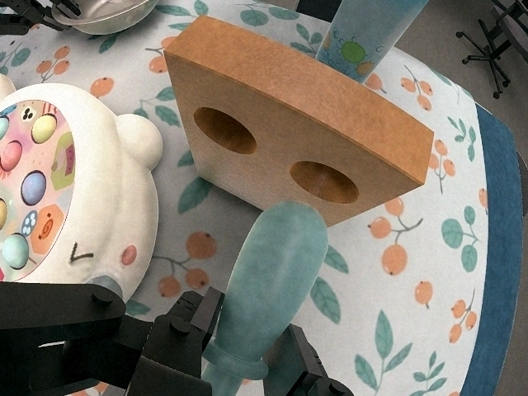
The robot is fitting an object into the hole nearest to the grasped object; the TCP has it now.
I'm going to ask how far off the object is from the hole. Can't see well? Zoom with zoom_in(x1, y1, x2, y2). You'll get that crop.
zoom_in(120, 76, 440, 396)
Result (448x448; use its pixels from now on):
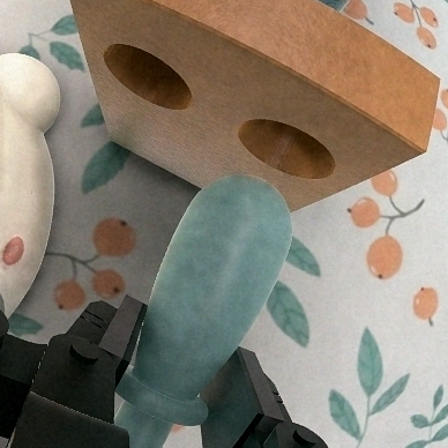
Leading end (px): (259, 181)
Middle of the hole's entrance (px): (285, 151)
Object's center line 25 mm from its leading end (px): (224, 258)
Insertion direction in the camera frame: [0.45, -0.85, 0.28]
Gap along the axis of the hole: 12.4 mm
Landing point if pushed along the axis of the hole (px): (275, 146)

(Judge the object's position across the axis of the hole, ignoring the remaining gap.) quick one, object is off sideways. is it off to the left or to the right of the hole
to the left

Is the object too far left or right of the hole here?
left

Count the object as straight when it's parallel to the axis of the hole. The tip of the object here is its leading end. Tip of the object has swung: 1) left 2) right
1

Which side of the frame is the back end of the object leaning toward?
Right

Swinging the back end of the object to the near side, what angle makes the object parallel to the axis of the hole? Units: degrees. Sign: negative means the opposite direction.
-4
